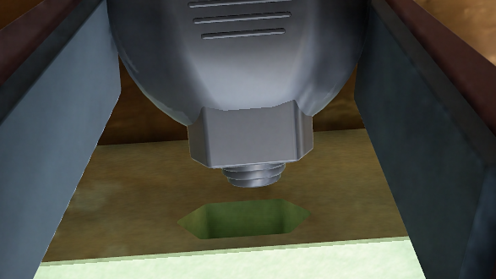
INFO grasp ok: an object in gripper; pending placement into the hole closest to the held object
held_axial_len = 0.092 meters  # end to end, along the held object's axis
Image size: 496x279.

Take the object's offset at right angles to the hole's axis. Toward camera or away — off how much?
5.6 mm toward the camera.
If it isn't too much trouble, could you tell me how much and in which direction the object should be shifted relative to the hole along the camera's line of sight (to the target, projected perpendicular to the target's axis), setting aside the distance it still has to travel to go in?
5.6 mm away from the camera
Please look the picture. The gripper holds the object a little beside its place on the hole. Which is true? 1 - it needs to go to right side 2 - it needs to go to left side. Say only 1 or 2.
2
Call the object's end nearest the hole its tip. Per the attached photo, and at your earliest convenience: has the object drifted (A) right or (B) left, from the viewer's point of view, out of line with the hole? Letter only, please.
A
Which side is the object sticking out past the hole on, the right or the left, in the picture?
right
